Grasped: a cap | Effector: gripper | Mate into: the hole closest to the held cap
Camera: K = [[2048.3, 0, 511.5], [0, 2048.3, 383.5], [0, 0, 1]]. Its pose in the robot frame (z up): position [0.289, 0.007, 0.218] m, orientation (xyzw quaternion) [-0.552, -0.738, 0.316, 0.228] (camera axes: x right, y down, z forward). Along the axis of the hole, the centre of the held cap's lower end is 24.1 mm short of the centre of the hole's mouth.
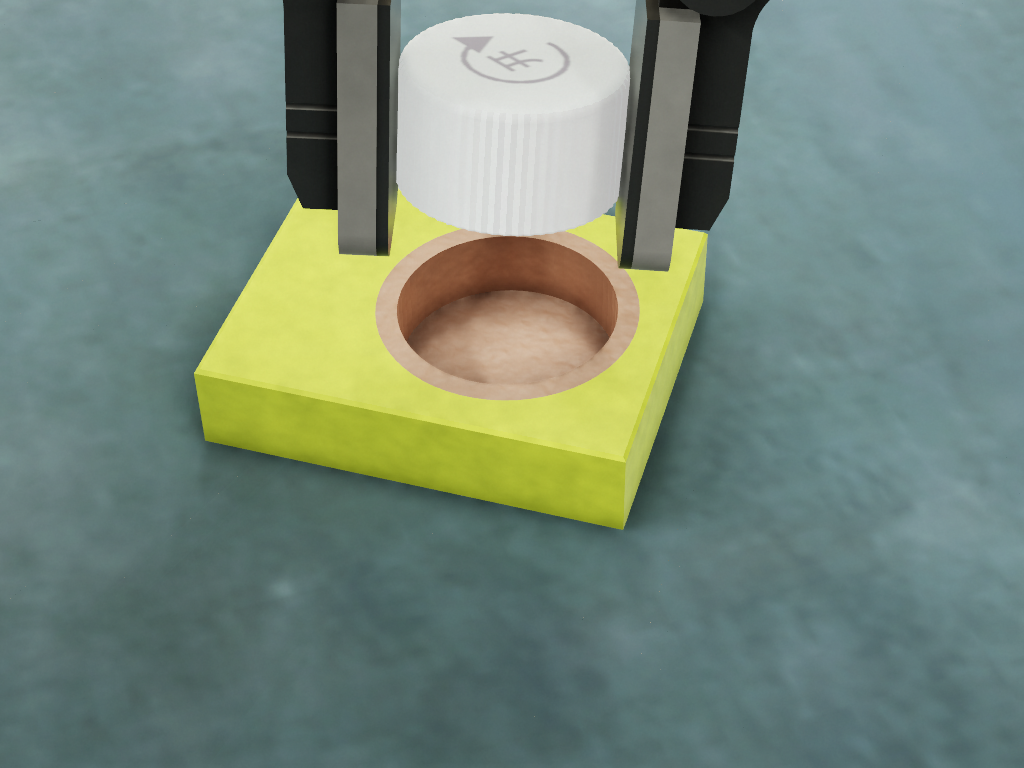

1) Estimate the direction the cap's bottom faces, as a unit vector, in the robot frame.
[0.17, -0.01, -0.98]
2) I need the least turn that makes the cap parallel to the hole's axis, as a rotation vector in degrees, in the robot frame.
[1, 10, 0]
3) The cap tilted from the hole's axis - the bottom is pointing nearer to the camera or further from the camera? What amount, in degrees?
9° nearer
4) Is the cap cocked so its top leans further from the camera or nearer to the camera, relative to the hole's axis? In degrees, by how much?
9° further
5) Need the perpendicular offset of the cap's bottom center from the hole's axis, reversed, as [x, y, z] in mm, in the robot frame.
[0.2, -0.5, 0.0]
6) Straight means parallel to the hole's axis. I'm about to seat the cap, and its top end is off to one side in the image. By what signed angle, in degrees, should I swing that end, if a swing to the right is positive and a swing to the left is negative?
-4°
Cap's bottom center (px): [508, 179]
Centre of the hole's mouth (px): [507, 307]
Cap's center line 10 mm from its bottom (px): [512, 115]
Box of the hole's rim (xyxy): [396, 236, 617, 384]
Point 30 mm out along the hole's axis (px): [504, 145]
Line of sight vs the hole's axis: 48°
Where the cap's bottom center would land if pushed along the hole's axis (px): [510, 307]
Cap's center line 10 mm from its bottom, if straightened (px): [507, 121]
